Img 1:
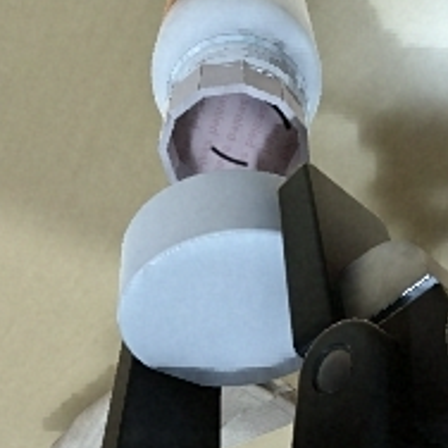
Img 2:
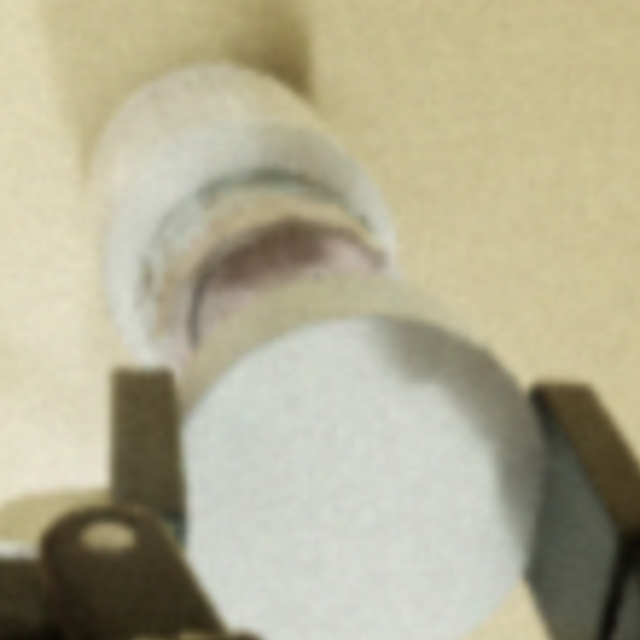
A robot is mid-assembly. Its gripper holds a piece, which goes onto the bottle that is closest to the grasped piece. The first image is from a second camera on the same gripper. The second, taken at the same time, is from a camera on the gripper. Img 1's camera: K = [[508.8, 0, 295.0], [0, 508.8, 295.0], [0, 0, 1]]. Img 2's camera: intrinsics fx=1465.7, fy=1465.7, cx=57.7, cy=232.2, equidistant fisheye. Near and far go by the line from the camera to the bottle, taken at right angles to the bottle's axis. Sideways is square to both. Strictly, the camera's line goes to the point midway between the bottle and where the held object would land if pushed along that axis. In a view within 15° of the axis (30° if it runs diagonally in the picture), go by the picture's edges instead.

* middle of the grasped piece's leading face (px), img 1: [234, 260]
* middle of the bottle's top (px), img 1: [236, 157]
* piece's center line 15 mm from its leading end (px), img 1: [241, 315]
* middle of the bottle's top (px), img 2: [291, 343]
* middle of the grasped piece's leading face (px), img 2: [342, 450]
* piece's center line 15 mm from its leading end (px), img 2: [358, 498]
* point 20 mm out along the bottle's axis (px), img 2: [316, 395]
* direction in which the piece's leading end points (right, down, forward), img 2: [0.06, -0.22, 0.97]
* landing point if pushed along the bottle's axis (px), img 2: [292, 344]
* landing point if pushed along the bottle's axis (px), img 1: [235, 157]

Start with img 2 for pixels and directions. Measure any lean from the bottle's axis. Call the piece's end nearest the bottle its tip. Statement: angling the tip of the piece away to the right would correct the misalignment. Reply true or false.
false

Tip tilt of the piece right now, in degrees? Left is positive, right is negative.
-2.3°

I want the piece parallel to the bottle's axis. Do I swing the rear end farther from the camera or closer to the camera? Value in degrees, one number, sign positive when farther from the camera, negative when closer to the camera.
+4.9

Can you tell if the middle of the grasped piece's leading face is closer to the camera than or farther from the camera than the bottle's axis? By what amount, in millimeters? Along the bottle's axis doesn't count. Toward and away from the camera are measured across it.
farther, 0.2 mm
